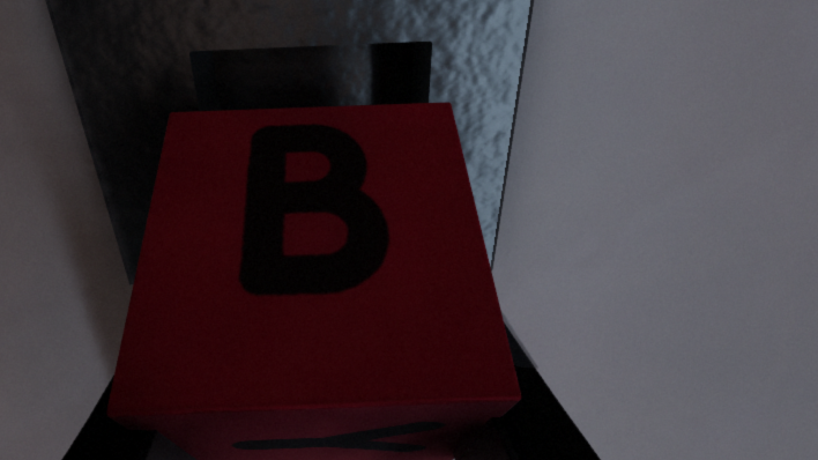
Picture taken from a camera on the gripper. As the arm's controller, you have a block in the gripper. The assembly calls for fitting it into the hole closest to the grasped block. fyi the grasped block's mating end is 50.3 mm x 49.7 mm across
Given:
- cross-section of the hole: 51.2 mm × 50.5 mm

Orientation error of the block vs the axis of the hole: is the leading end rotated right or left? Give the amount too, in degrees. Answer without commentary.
Left, 1°
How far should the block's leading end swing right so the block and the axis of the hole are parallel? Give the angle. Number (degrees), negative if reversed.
1
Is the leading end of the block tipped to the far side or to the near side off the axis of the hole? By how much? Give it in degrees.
Near side, 24°
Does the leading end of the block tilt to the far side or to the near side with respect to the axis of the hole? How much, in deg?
Near side, 24°
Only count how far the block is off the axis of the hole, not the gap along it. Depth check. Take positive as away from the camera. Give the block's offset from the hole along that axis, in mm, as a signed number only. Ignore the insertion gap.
+2.5
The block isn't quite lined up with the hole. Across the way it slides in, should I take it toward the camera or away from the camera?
toward
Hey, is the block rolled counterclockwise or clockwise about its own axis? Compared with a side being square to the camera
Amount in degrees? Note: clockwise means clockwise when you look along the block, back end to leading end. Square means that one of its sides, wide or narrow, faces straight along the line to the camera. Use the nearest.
Counterclockwise, 1°
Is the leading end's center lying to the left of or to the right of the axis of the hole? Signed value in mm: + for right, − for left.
-0.1
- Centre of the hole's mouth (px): (316, 155)
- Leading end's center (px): (315, 188)
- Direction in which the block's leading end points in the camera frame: [-0.03, -0.81, 0.58]
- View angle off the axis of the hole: 25°
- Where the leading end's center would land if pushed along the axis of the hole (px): (315, 165)
